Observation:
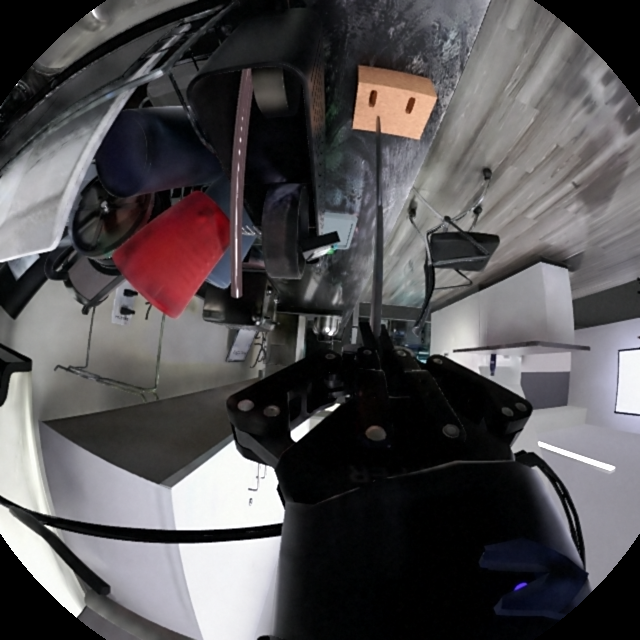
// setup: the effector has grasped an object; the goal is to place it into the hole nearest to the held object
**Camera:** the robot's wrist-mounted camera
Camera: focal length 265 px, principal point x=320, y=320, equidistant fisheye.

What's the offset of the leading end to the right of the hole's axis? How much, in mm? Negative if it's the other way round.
3
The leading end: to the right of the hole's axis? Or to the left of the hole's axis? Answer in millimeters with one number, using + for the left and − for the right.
-3
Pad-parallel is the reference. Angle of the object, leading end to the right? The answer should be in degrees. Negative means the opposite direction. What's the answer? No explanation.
2
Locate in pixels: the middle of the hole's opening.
x=372, y=98
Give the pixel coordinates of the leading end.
x=377, y=117
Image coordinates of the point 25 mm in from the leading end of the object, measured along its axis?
x=378, y=135
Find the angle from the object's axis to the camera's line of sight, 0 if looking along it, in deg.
38
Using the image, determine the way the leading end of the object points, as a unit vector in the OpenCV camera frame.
[0.09, -0.99, 0.13]
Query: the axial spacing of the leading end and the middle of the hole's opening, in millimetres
29
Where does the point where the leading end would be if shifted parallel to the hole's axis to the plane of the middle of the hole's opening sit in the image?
x=376, y=101
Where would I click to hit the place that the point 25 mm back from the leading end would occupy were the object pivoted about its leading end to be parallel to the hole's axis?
x=378, y=134
